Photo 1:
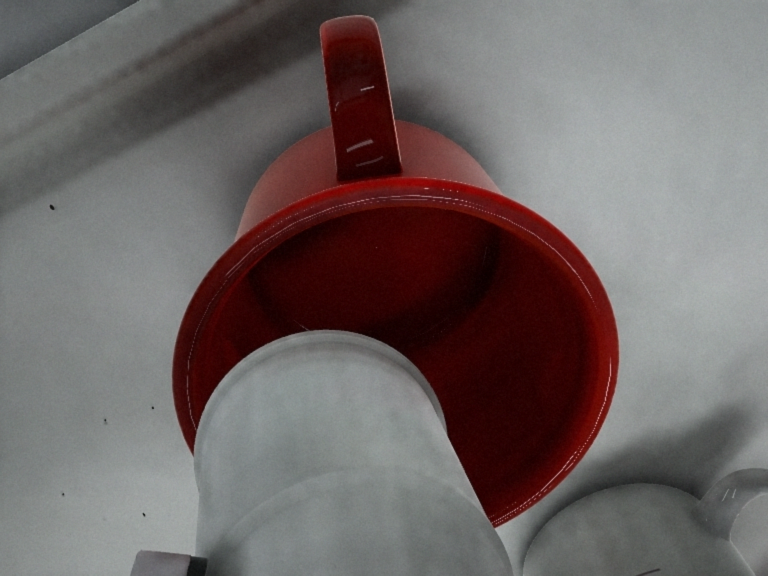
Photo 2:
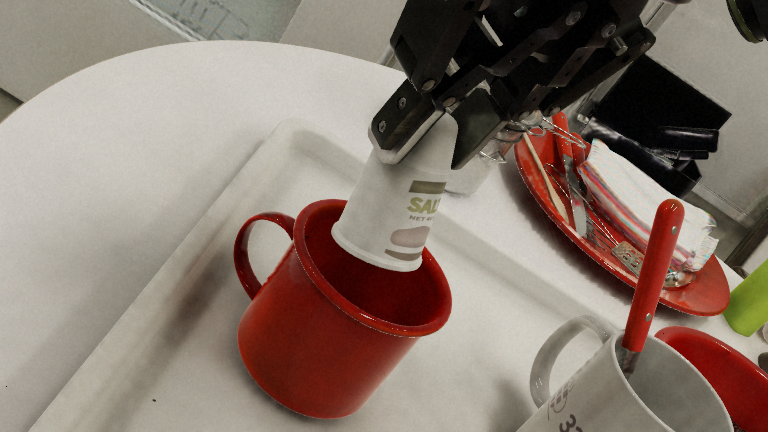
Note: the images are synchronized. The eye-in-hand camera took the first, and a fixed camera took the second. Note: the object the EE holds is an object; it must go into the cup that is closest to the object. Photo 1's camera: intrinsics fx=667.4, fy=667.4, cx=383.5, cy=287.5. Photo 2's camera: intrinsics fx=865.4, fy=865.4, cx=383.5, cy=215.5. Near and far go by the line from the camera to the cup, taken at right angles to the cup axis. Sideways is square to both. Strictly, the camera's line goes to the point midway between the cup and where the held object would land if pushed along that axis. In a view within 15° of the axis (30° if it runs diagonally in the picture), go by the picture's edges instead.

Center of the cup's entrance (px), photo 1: (401, 398)
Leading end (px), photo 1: (323, 450)
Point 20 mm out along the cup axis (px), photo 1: (413, 463)
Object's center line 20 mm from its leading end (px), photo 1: (334, 503)
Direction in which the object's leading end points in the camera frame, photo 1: [-0.17, -0.17, 0.97]
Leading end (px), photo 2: (375, 247)
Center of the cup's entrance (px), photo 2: (378, 262)
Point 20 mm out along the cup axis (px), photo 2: (399, 234)
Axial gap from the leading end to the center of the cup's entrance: 1.53 cm
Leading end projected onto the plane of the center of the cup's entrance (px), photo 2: (359, 269)
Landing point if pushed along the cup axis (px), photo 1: (323, 401)
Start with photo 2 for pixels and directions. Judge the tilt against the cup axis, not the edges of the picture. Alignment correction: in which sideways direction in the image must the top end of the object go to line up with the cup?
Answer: Right
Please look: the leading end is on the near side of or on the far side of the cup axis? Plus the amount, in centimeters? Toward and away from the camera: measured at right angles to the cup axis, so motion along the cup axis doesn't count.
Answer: 1.51 cm to the near side
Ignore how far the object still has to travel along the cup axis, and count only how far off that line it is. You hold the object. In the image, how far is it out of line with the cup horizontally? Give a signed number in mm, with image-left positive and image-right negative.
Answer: +5.2 mm
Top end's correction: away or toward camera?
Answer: toward
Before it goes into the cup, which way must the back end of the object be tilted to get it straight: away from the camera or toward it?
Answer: The back end must be tilted 10.1° toward the camera.
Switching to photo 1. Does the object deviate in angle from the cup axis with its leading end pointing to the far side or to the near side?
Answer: Far side
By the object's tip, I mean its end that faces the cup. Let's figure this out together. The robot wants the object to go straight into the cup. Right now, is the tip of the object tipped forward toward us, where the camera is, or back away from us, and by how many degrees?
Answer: Back away from us, 15.2 degrees.
